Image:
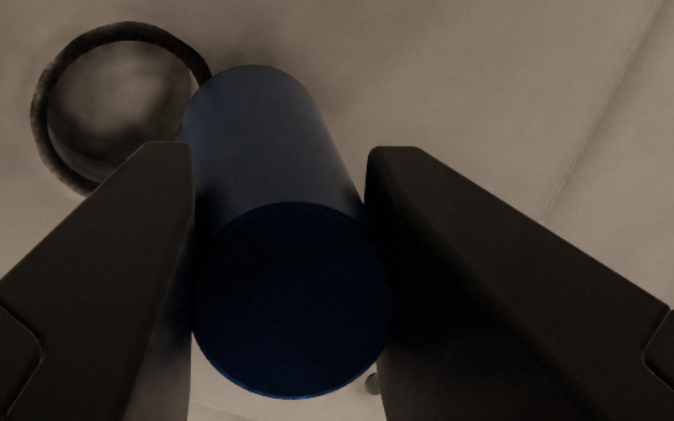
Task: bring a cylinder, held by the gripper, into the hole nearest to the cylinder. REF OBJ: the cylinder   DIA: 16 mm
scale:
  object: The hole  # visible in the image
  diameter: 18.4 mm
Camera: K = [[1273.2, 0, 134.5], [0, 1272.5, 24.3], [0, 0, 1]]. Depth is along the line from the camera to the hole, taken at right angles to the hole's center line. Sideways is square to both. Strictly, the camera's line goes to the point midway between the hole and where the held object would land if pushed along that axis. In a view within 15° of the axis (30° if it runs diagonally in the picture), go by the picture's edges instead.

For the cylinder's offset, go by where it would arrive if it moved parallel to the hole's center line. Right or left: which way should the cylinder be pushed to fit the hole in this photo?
It should be pushed to the left.

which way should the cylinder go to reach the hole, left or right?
left

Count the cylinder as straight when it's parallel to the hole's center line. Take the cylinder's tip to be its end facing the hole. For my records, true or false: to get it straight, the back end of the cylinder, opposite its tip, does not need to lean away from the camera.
False

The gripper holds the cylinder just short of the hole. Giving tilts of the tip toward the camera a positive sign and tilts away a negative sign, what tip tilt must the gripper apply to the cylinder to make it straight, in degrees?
+10°

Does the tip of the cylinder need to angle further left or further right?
Further left

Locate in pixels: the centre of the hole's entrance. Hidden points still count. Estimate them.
(125, 115)

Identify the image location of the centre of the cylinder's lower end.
(251, 132)

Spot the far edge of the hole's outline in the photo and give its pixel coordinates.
(158, 179)

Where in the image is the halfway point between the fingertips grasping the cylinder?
(260, 200)

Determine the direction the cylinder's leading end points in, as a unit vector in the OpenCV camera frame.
[0.03, -0.18, 0.98]

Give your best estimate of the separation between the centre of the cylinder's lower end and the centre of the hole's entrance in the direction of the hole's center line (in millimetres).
7 mm

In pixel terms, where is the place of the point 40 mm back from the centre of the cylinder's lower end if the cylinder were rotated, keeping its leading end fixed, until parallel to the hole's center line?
(360, 311)

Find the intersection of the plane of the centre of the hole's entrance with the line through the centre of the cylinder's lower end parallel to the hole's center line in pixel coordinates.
(237, 109)

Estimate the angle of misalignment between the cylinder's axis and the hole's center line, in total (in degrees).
12 degrees
